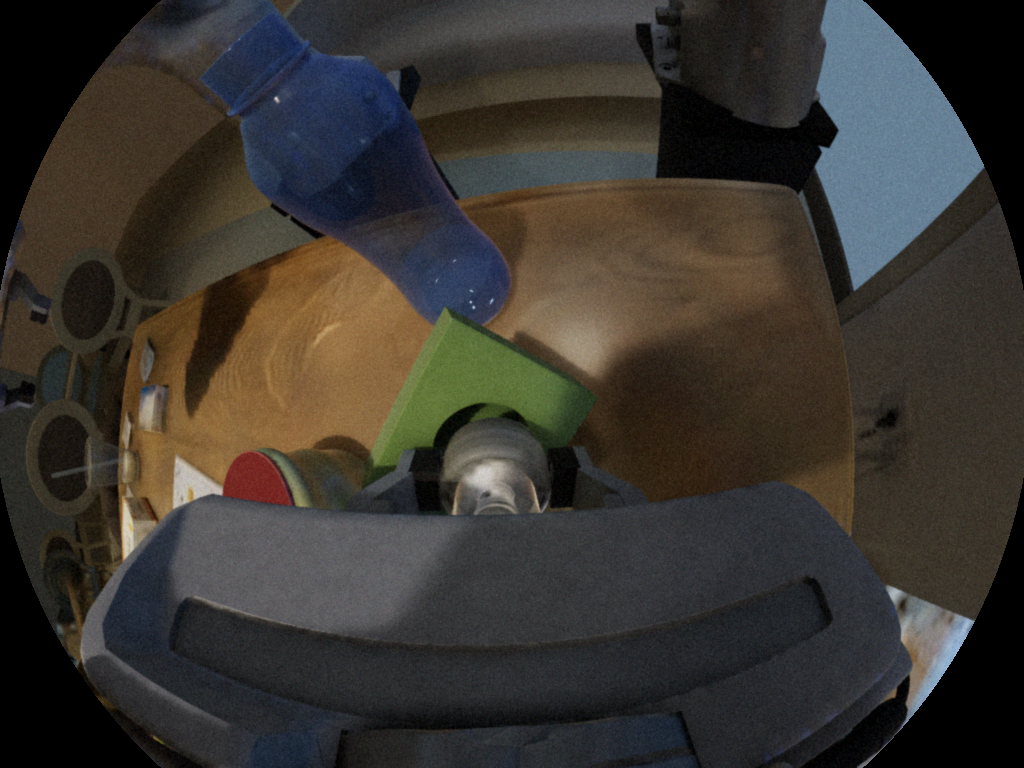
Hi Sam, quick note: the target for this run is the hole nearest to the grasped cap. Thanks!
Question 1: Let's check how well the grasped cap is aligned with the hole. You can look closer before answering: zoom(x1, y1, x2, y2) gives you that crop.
zoom(370, 360, 580, 570)
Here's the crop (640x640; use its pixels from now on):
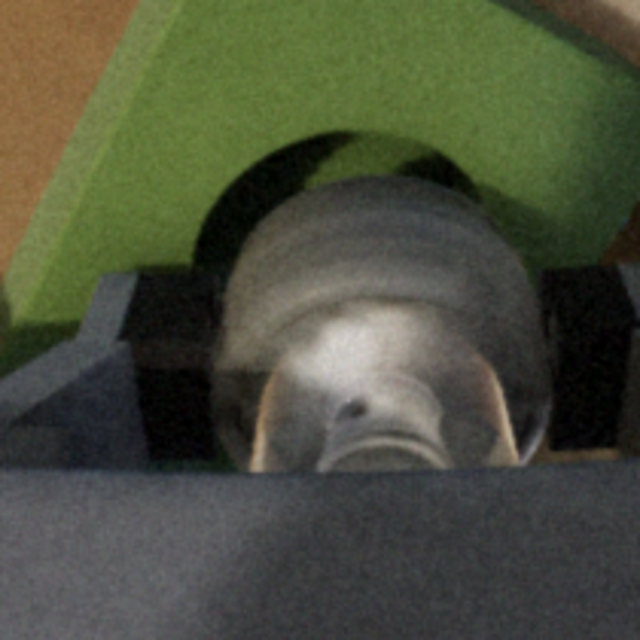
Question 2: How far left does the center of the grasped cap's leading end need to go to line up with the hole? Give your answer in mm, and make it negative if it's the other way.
2.4
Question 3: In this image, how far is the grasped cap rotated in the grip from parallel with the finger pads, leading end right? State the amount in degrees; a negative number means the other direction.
0
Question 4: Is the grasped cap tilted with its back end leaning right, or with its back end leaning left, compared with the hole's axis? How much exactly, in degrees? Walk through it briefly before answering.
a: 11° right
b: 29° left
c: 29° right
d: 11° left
Leading end at (378, 307)
30 mm back along its center line: (383, 454)
If it were straight, that would be at (437, 451)
The difference has a component of 51.2 px left
At about 9.22 px/mm, that's 51.2 / 9.22 = 5.6 mm
Its back end leans asin(5.6 / 30) = 11° that way, so its leading end points right
=> d
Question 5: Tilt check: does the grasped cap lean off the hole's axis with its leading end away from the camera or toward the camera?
Away
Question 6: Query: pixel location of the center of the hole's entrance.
(346, 273)
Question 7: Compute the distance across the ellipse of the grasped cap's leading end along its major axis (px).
301 px
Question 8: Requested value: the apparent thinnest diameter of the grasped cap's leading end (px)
251 px
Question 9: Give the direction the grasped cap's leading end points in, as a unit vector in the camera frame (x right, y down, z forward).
[-0.06, -0.35, 0.93]
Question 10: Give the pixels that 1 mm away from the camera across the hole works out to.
6.3
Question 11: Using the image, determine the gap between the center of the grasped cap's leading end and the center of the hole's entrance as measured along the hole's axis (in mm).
5.6 mm
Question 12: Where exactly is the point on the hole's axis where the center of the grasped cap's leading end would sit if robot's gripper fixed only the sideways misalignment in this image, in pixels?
(354, 295)
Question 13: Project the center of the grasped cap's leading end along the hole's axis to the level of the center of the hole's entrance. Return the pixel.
(369, 285)
